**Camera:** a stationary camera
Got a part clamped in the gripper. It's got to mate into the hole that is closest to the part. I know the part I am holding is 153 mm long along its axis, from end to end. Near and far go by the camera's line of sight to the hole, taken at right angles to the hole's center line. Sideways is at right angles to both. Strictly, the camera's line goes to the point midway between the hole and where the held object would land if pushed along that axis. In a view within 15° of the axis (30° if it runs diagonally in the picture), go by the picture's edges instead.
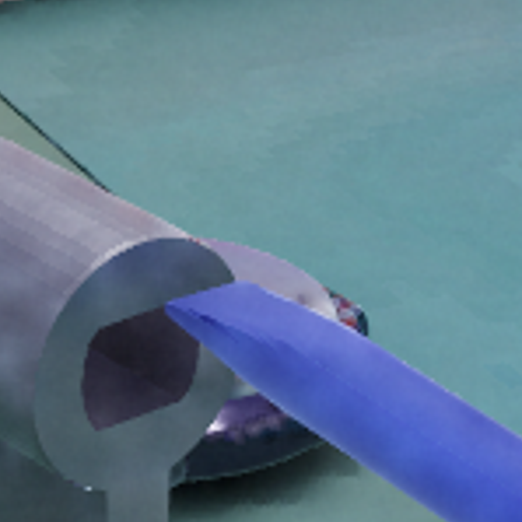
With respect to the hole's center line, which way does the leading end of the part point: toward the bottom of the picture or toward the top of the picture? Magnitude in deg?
4° up
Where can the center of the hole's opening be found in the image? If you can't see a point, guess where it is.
(141, 364)
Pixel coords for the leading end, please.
(203, 294)
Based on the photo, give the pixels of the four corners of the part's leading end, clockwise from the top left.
(162, 299), (245, 275), (244, 289), (161, 313)
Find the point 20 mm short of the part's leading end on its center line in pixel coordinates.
(361, 398)
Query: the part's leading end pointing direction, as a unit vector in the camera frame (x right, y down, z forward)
[-0.56, -0.38, 0.73]
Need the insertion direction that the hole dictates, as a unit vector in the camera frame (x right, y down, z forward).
[-0.60, -0.33, 0.73]
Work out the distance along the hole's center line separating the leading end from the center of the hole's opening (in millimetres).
2.4
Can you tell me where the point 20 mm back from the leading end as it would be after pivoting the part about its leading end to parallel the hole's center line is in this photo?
(369, 384)
